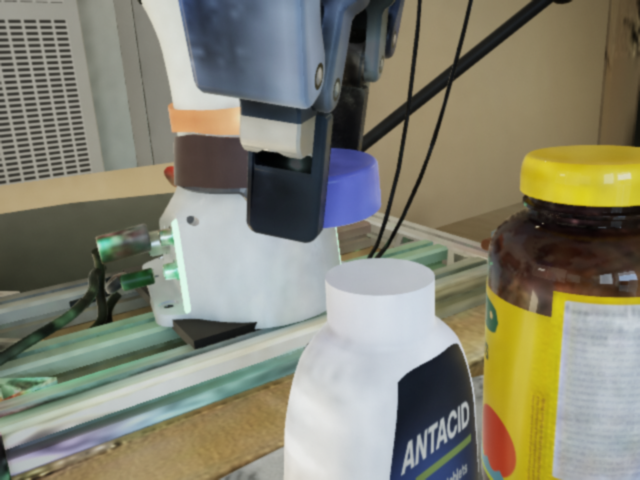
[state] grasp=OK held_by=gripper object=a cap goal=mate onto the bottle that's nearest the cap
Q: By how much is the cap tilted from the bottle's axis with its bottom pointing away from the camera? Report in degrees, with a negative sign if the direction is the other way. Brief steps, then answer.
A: If it were straight, the cap would be seen about 77° from end-on
It's seen about 71° from end-on
Its back end leans 77 - 71 = 6° toward the camera, so its bottom points away from the camera
Answer: 6
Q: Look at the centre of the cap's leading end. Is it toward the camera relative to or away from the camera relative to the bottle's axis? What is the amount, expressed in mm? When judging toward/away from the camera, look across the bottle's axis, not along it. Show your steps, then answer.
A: Bottom at (319, 207), bottle at (379, 274)
Gap along the axis ≈ 21.9 mm
Pushed straight on, it lands at (323, 270)
Its miss has a component of 6.3 px away from the camera
Scale that way ≈ 1.04 px/mm
Offset = 6.3 / 1.04 = 6.1 mm
Answer: away, 6.1 mm
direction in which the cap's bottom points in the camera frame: [0.06, 0.92, 0.39]
